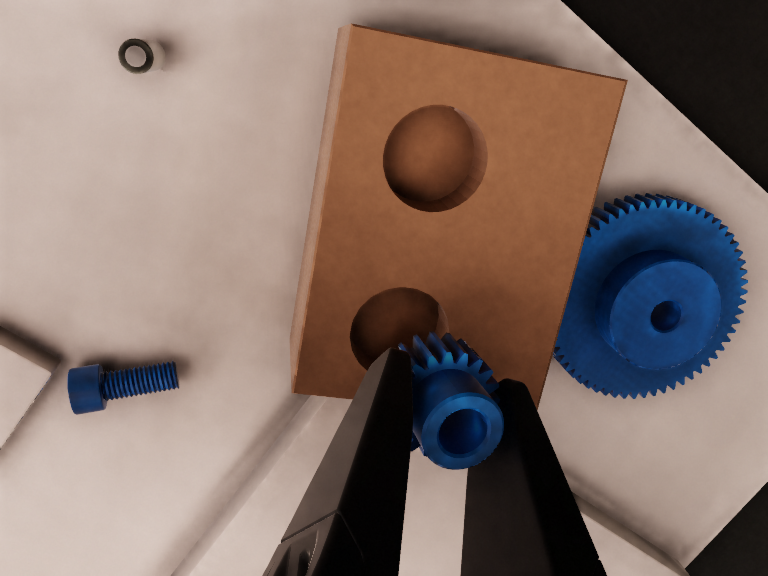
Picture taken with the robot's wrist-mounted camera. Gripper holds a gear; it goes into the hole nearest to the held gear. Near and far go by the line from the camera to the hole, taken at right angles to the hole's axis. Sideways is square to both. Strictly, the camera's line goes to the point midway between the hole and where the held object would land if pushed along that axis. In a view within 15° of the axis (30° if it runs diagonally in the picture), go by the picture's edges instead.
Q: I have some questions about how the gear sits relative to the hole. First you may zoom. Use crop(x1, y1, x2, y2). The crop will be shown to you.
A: crop(240, 210, 550, 520)
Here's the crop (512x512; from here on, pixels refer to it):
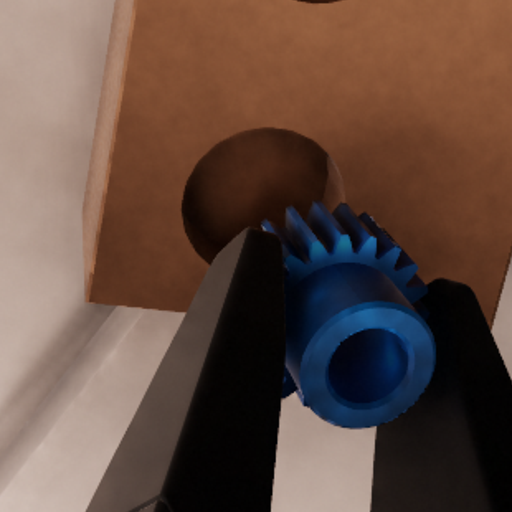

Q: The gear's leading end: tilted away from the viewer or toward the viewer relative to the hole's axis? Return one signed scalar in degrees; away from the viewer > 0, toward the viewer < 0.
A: -3

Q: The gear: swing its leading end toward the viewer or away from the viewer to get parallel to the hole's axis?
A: Away

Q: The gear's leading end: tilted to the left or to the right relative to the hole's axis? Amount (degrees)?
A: 5° left

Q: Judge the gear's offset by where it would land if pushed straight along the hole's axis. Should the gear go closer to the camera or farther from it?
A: Farther

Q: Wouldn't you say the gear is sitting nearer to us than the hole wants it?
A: Yes

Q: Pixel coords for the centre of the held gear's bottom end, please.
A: (312,283)

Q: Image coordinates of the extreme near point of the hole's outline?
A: (232,134)

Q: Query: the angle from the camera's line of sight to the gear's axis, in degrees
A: 31

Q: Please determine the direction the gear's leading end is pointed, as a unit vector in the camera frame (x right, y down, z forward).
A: [-0.24, -0.31, 0.92]

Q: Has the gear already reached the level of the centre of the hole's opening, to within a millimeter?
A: No

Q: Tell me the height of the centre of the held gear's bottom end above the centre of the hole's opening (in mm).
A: 32

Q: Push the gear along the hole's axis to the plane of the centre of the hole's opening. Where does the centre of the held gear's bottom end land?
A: (269,189)

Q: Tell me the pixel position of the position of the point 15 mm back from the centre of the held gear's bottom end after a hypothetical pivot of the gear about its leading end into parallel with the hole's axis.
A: (339,343)

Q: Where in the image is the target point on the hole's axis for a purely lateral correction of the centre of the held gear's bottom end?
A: (305,303)
